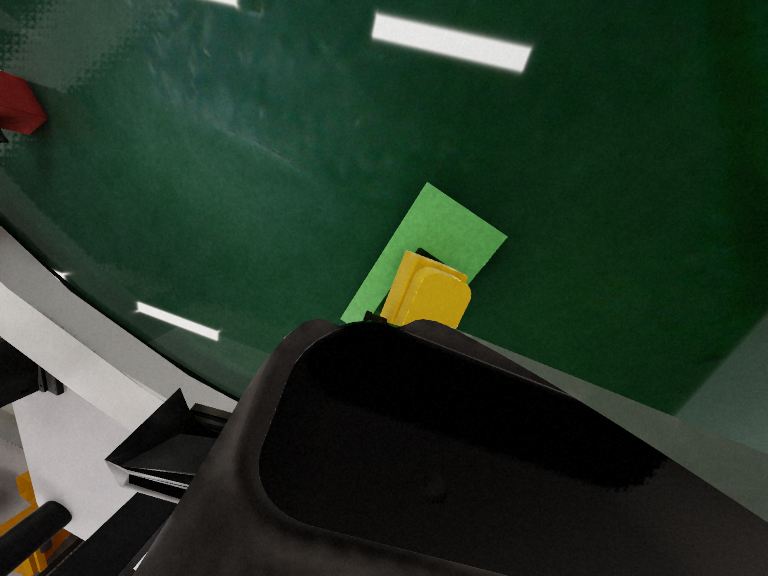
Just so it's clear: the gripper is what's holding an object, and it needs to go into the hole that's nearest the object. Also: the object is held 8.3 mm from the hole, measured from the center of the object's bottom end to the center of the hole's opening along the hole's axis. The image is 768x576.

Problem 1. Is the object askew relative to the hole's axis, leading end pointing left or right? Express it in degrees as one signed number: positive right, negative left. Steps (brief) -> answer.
Leading end at (409, 298)
30 mm back along its center line: (417, 313)
If it were straight, that would be at (405, 313)
The difference has a component of 11.7 px right
At about 1.67 px/mm, that's 11.7 / 1.67 = 7.0 mm
Its back end leans asin(7.0 / 30) = 13° that way, so its leading end points left
Answer: -13
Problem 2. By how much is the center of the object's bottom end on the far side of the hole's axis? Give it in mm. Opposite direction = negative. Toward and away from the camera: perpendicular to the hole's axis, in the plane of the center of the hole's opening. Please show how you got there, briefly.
Leading end at (409, 298), hole at (412, 297)
Gap along the axis ≈ 8.3 mm
Pushed straight in, it lands at (410, 294)
Its miss has a component of 1.7 px towards the camera
Scale that way ≈ 1.25 px/mm
Offset = 1.7 / 1.25 = 1.4 mm
Answer: -1.4
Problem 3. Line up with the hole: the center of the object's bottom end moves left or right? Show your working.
Leading end at (409, 298), hole at (412, 297)
Gap along the axis ≈ 8.3 mm
Pushed straight in, it lands at (410, 294)
Its miss has a component of 3.2 px left
Scale that way ≈ 1.32 px/mm
Offset = 3.2 / 1.32 = 2.4 mm
Answer: right
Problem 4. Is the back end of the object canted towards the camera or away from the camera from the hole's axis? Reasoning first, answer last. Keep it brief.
Leading end at (409, 298)
30 mm back along its center line: (417, 313)
If it were straight, that would be at (405, 313)
The difference has a component of 2.4 px towards the camera
At about 1.54 px/mm, that's 2.4 / 1.54 = 1.6 mm
Its back end leans asin(1.6 / 30) = 3° that way, so its leading end points away from the camera
Answer: towards
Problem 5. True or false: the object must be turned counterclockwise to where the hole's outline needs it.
False
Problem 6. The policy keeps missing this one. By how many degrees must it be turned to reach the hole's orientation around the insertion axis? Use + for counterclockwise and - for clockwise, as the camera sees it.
-12°
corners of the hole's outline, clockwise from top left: (419, 246), (461, 274), (407, 341), (370, 317)
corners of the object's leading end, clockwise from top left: (405, 249), (446, 265), (412, 341), (374, 329)
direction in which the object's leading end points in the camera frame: [-0.06, -0.26, 0.96]
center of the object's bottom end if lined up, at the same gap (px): (412, 300)
